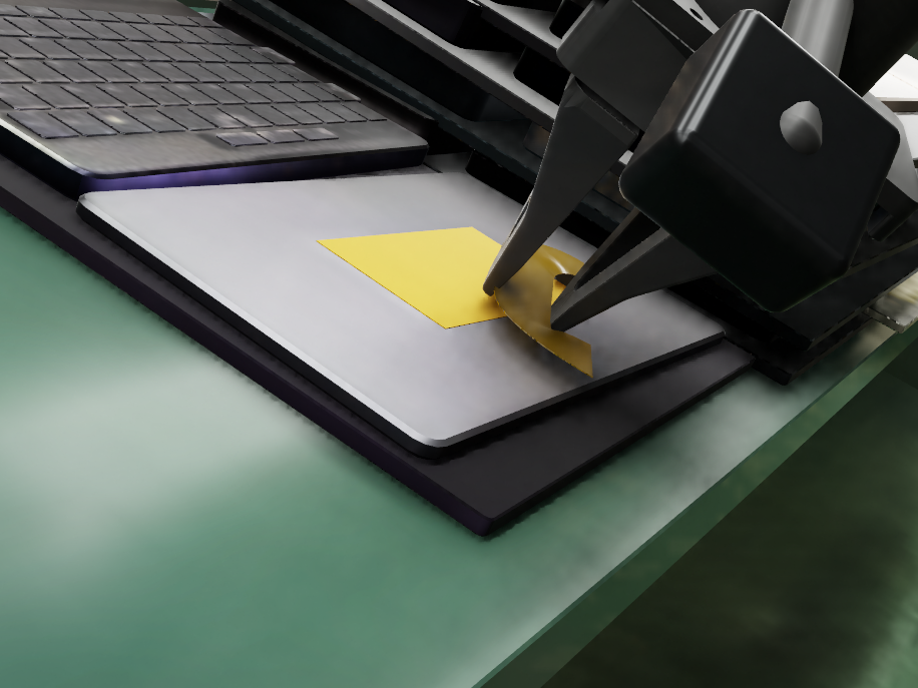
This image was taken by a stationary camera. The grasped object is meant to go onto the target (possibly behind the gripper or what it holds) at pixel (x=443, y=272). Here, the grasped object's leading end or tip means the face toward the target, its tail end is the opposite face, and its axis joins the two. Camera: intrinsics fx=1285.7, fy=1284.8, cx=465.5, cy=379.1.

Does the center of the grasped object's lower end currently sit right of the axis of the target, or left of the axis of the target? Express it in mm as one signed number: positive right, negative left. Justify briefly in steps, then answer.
Leading end at (535, 294), target at (443, 272)
Gap along the axis ≈ 4.6 mm
Pushed straight on, it lands at (529, 308)
Its miss has a component of 93.7 px right
Scale that way ≈ 3.36 px/mm
Offset = 93.7 / 3.36 = 27.9 mm
Answer: 27.9
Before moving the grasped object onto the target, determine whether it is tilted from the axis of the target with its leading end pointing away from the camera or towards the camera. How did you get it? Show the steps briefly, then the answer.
If it were straight, the grasped object would be seen about 72° from end-on
It's seen about 75° from end-on
Its tail end leans 75 - 72 = 3° away from the camera, so its leading end points towards the camera
Answer: Towards
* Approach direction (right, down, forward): [-0.38, 0.84, 0.39]
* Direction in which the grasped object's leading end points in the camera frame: [-0.48, 0.81, 0.34]
